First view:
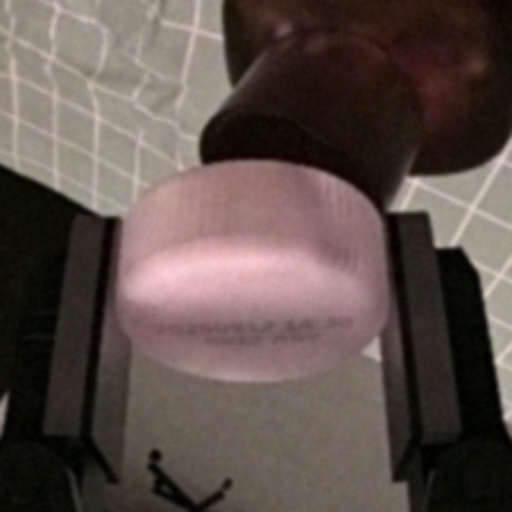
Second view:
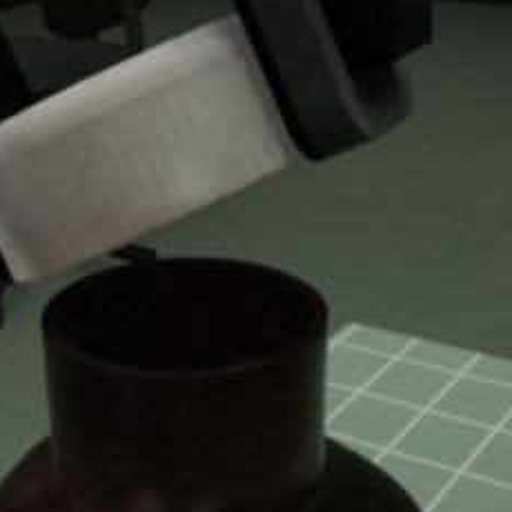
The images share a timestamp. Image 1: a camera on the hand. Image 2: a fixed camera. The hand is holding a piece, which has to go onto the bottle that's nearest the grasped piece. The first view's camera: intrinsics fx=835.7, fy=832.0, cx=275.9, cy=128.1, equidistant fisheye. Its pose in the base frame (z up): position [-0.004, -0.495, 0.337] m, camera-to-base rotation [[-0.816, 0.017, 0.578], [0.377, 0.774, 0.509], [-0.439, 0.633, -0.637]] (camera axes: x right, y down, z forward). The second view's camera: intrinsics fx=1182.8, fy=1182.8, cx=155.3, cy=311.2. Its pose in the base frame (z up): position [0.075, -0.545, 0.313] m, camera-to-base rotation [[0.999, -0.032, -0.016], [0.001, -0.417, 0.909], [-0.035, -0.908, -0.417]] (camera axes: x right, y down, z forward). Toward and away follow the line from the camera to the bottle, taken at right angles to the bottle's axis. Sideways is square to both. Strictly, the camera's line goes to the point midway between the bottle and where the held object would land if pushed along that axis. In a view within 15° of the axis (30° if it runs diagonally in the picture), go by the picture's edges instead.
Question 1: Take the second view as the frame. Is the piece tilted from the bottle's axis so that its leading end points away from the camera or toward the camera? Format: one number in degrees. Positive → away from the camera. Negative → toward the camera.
-15

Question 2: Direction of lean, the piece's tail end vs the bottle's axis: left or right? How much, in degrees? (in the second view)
left, 23 degrees

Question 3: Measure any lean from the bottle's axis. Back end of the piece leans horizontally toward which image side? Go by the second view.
Left

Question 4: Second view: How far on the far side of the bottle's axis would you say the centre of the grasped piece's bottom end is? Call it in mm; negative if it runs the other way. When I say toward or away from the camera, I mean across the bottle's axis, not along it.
-0.2

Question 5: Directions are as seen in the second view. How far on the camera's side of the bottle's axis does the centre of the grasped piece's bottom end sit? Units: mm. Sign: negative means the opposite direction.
0.2

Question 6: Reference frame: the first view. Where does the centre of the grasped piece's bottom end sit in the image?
x=252, y=241

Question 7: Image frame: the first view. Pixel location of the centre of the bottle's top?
x=287, y=185

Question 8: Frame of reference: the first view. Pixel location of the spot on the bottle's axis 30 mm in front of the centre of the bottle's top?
x=200, y=320

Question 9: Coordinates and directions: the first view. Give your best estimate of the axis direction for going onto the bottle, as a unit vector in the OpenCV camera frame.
[0.44, -0.63, 0.64]

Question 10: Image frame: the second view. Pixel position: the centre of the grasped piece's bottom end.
x=179, y=206

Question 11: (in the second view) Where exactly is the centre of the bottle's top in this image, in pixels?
x=184, y=310

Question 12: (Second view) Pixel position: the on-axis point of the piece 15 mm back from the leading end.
x=124, y=86

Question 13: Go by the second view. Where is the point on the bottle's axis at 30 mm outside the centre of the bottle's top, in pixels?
x=177, y=62

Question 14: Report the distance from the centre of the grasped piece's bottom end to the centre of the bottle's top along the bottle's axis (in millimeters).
13.3 mm

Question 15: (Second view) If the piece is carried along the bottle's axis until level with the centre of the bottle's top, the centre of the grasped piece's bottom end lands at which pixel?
x=182, y=311

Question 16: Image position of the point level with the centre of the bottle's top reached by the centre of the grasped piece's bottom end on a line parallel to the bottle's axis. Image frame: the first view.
x=288, y=184
